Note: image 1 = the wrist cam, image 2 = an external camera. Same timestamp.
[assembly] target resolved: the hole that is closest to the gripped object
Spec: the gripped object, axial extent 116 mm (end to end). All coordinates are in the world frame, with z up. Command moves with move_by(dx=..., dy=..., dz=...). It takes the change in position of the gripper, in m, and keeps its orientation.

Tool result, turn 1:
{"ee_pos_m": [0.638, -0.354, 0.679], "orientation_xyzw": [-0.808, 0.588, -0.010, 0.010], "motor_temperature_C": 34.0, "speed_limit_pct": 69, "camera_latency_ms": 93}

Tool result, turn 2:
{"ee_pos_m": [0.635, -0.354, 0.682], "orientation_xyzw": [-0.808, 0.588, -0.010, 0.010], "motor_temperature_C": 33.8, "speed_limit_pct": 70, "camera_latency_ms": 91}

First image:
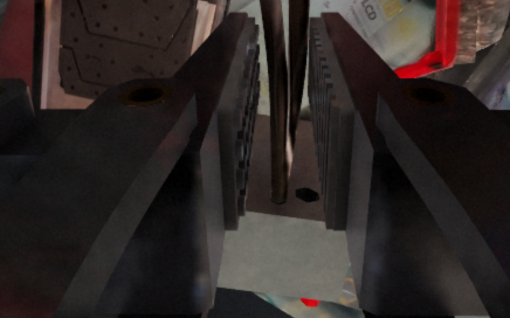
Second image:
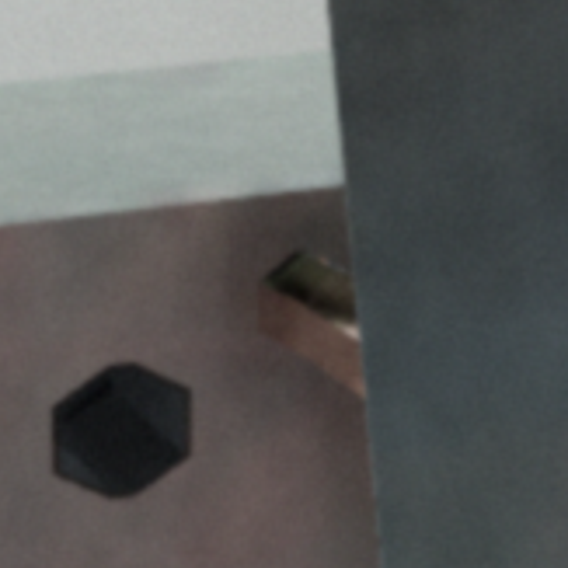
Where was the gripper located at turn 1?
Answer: [0.638, -0.354, 0.679]
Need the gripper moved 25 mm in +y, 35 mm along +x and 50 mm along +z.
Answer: move_by(dx=0.035, dy=0.025, dz=0.050)
